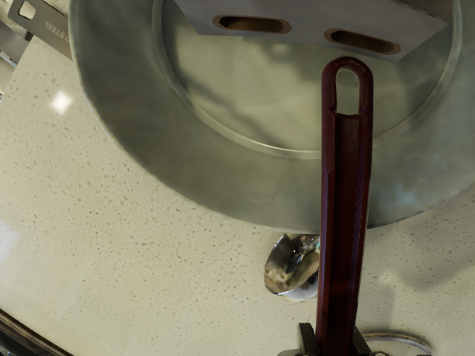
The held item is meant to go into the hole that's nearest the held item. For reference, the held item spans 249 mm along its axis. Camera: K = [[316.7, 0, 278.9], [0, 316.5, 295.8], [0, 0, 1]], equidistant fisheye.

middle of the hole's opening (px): [362, 41]
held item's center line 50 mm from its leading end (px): [345, 179]
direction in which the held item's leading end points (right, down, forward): [0.00, -0.90, -0.43]
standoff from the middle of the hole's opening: 3.0 mm
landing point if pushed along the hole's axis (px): [348, 50]
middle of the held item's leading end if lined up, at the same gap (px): [361, 48]
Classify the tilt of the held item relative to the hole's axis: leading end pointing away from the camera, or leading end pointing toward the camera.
toward
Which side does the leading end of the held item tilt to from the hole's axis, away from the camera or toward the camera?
toward
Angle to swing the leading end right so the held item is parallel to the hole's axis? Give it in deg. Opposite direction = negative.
8
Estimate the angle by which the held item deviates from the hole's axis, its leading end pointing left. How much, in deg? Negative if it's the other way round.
8
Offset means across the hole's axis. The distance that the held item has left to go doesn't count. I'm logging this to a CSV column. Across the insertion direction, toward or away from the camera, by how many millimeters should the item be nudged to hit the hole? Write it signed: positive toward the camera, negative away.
11.0
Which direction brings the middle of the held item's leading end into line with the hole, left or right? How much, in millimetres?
right, 4.7 mm
